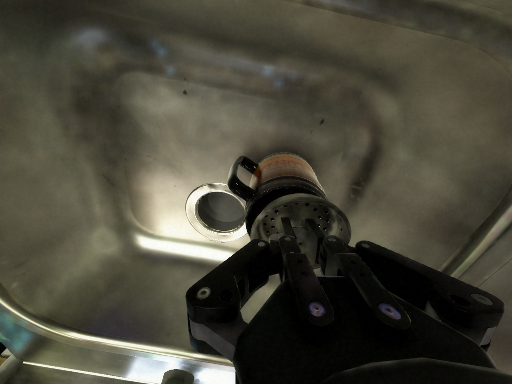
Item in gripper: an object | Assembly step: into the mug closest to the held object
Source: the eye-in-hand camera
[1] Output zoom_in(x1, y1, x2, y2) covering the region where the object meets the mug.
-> zoom_in(230, 120, 400, 290)
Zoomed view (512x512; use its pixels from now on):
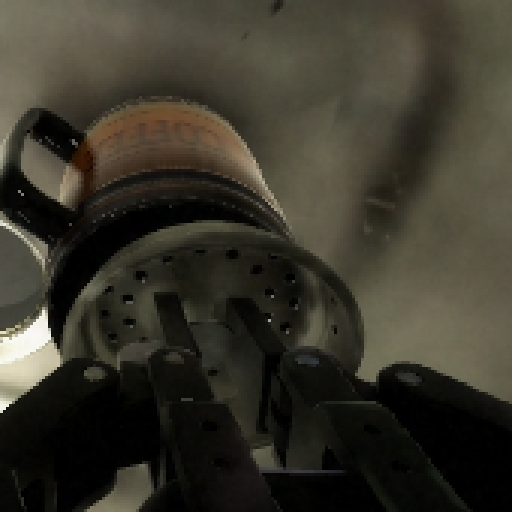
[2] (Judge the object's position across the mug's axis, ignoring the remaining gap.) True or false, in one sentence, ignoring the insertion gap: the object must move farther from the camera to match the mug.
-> True, it must move farther from the camera.
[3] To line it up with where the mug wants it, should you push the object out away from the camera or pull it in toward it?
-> Push out
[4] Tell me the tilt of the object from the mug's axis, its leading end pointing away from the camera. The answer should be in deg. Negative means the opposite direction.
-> -4
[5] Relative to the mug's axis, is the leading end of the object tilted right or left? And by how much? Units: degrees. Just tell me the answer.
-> 0°
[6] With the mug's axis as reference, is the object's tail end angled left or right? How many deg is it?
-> 0°
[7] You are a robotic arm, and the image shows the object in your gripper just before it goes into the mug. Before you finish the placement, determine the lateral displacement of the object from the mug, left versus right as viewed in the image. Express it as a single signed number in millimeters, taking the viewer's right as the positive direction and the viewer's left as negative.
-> +7.6 mm
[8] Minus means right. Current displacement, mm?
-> -7.6 mm
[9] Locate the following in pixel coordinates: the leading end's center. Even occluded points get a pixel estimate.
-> [197, 307]
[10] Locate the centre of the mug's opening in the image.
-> [174, 318]
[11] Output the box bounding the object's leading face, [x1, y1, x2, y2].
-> [96, 220, 302, 378]
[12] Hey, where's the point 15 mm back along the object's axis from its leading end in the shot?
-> [204, 341]
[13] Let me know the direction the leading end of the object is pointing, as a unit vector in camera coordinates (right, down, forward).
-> [0.05, -0.52, 0.85]
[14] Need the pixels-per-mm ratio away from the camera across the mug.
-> 2.5
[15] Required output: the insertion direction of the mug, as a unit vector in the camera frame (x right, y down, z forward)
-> [0.07, -0.46, 0.89]
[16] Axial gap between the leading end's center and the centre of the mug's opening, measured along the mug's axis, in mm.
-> 4.5 mm
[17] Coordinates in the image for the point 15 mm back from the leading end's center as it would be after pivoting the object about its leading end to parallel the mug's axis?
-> [203, 338]
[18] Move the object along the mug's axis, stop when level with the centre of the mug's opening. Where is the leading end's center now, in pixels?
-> [195, 298]
